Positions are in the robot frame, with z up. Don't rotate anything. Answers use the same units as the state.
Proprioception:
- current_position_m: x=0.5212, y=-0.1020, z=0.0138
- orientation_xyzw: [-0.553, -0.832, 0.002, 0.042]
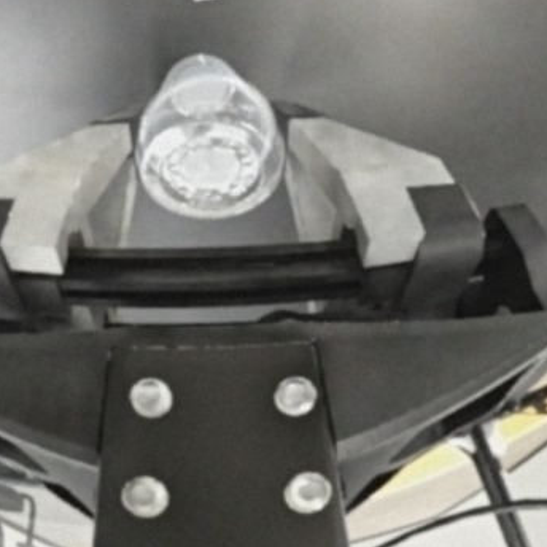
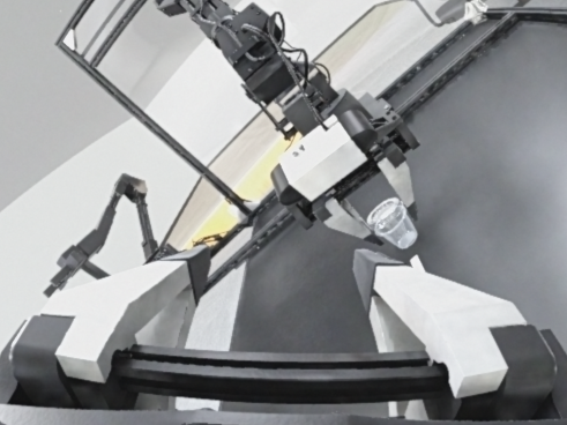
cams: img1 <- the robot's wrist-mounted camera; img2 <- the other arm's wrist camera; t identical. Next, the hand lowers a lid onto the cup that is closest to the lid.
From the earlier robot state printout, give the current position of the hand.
x=0.5212, y=-0.1020, z=0.0138
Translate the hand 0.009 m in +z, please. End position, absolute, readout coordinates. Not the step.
x=0.5212, y=-0.1020, z=0.0228
